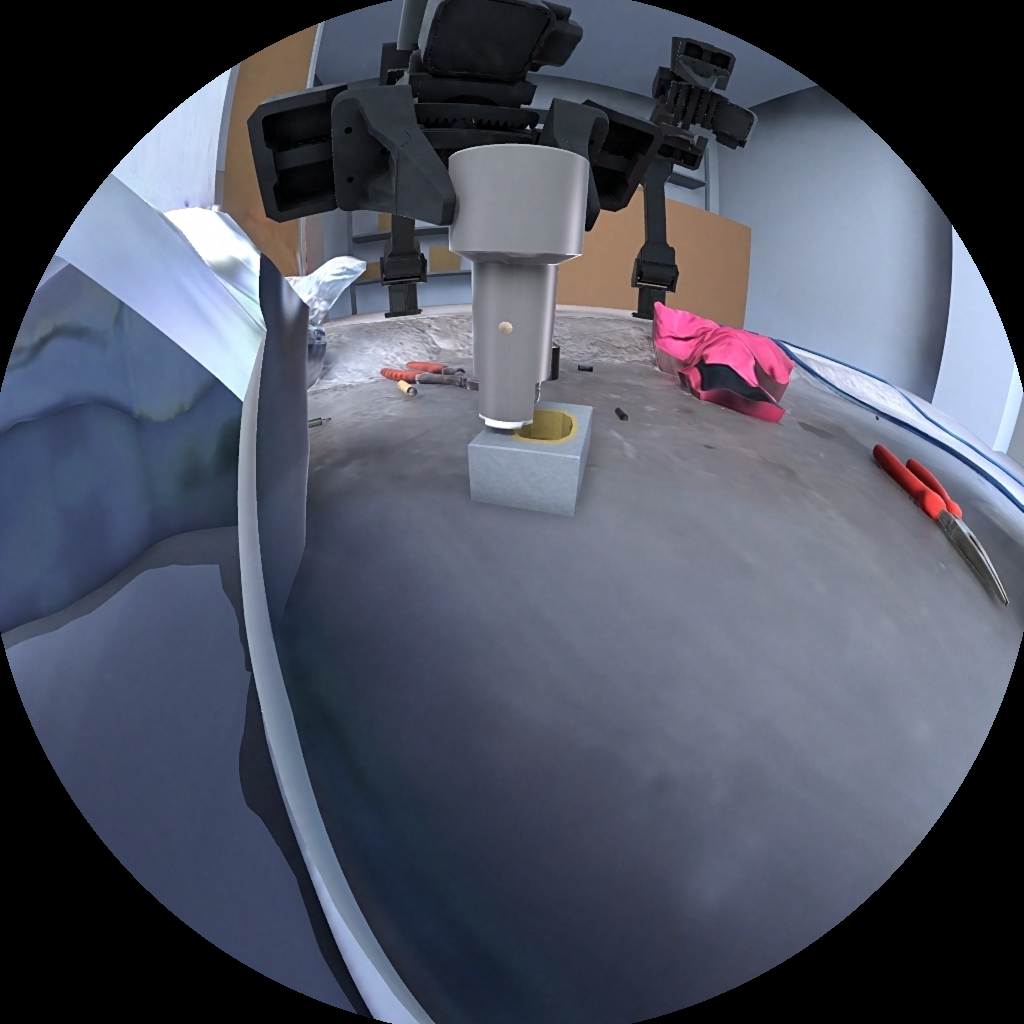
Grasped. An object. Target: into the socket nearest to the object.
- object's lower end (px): (510, 410)
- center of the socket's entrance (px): (543, 423)
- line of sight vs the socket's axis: 71 degrees
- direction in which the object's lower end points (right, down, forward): [-0.03, 0.72, 0.69]
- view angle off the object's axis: 62 degrees
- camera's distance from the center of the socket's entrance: 14.6 cm

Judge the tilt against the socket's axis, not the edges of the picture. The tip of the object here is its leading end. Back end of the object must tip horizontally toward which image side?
Left

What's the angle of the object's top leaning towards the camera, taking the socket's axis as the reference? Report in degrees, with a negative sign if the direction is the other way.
10

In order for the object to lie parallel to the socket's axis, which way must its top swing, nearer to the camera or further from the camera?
further
